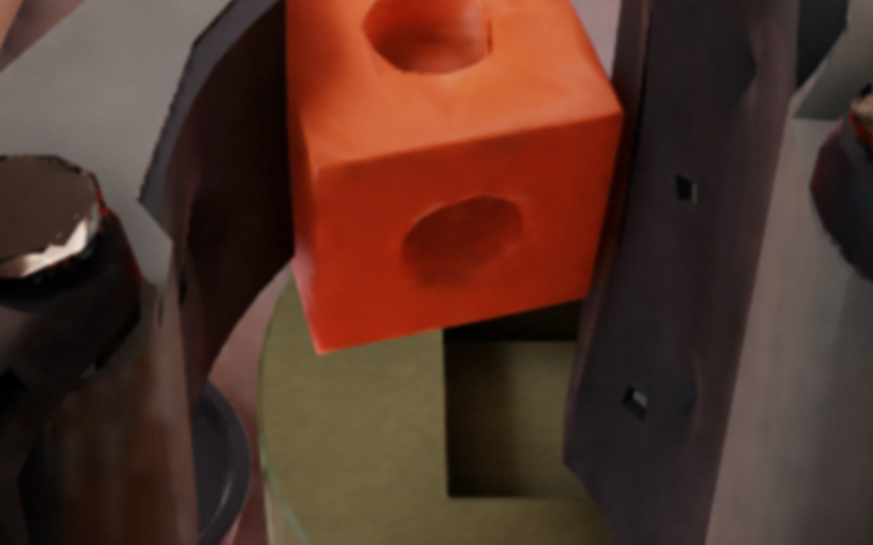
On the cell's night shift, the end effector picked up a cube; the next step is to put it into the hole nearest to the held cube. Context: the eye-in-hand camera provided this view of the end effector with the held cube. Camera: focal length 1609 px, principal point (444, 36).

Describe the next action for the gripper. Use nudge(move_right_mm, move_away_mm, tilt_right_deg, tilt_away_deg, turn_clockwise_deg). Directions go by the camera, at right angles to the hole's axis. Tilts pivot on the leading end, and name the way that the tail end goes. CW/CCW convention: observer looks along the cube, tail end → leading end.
nudge(13.8, 7.5, -1, -1, 15)
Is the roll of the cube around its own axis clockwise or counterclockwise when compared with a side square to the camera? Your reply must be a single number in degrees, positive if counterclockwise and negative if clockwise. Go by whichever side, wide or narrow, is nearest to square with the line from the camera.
18
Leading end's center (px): (417, 219)
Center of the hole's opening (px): (575, 377)
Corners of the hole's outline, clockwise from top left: (441, 270), (688, 270), (724, 497), (447, 498)
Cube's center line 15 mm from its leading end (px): (427, 78)
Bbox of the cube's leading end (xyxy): [258, 100, 589, 357]
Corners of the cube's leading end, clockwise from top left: (258, 143), (505, 100), (589, 300), (315, 357)
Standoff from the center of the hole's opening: 30 mm
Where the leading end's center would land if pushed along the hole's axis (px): (411, 434)
